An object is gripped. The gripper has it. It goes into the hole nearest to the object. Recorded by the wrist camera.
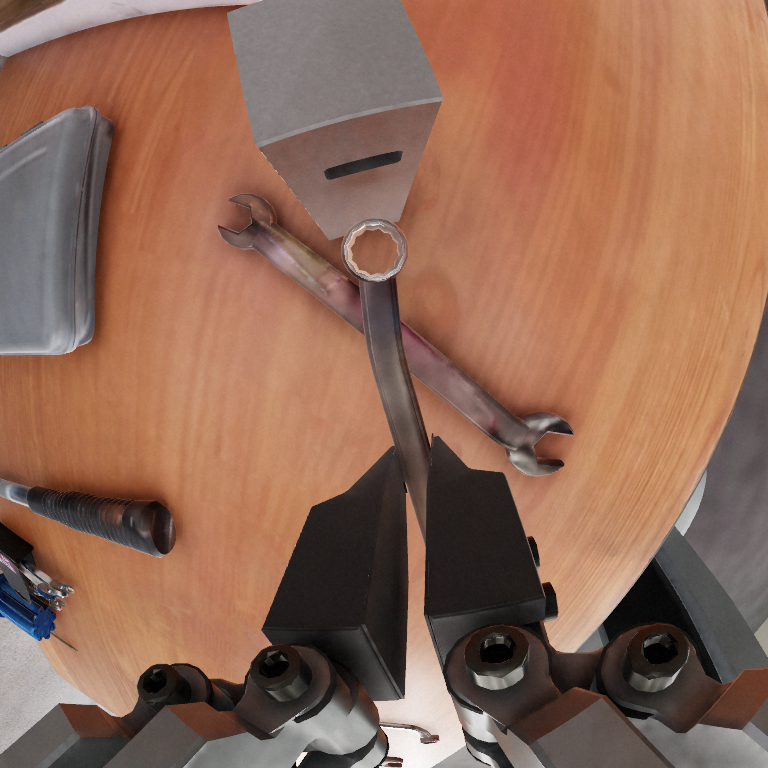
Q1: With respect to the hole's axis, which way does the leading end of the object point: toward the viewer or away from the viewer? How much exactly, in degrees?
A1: 0°

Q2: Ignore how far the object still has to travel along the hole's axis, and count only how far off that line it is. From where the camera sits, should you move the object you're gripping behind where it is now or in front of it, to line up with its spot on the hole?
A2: In front

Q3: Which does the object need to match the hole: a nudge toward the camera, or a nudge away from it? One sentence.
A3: It needs a nudge toward the camera.
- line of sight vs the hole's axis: 70°
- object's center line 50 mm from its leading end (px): [424, 435]
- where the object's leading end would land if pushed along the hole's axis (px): [352, 175]
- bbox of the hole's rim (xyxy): [322, 149, 403, 181]
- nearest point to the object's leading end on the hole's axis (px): [377, 212]
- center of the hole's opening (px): [363, 165]

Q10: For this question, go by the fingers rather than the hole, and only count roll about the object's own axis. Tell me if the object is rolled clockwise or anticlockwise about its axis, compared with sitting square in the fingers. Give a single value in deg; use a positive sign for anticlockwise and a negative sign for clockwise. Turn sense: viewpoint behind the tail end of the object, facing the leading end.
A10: -7
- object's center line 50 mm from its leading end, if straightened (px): [425, 435]

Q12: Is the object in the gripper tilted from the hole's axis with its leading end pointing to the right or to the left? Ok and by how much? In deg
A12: 0°
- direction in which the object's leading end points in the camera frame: [-0.27, -0.94, -0.23]
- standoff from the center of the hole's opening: 10.9 mm
